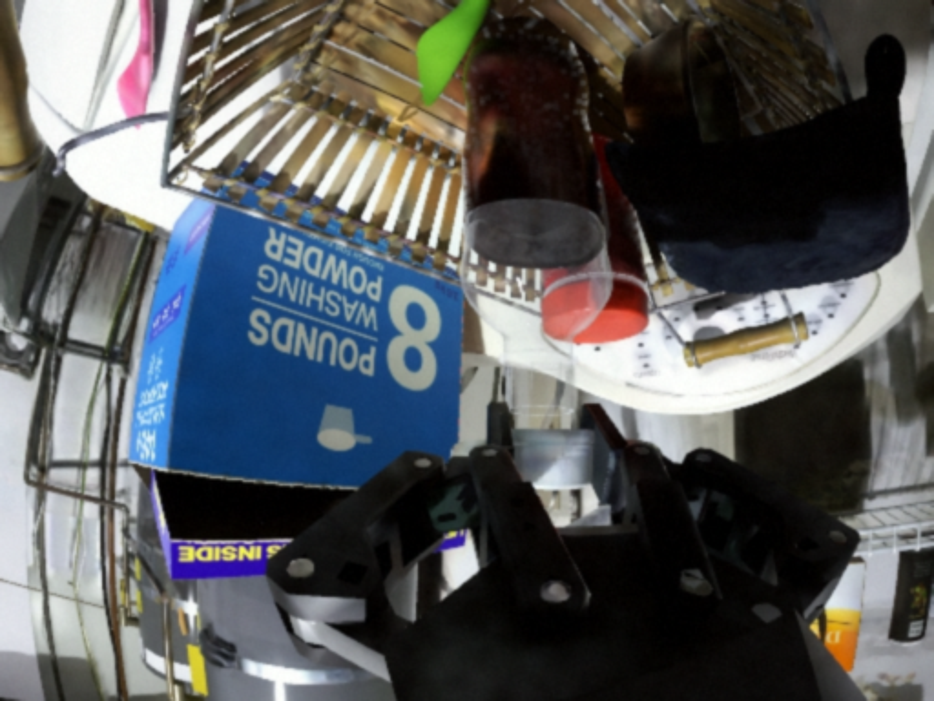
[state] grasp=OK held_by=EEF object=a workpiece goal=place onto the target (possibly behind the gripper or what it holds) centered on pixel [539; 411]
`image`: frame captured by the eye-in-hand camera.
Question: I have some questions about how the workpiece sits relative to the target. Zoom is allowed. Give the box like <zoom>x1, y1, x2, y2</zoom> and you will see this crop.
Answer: <zoom>470, 340, 660, 530</zoom>
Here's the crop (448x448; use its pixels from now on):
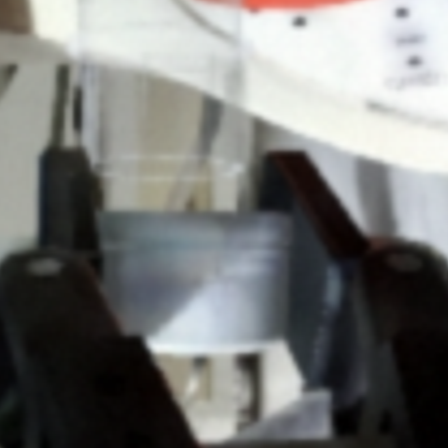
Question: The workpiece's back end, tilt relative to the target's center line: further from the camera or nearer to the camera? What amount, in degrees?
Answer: further, 4°
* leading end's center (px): (187,213)
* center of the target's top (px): (162,168)
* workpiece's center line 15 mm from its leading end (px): (184,314)
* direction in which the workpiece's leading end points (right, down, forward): [0.04, -0.98, 0.20]
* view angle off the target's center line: 82°
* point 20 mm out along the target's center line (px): (158,296)
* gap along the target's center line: 7.8 mm
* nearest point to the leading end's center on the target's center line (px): (160,218)
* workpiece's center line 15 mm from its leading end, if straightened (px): (184,314)
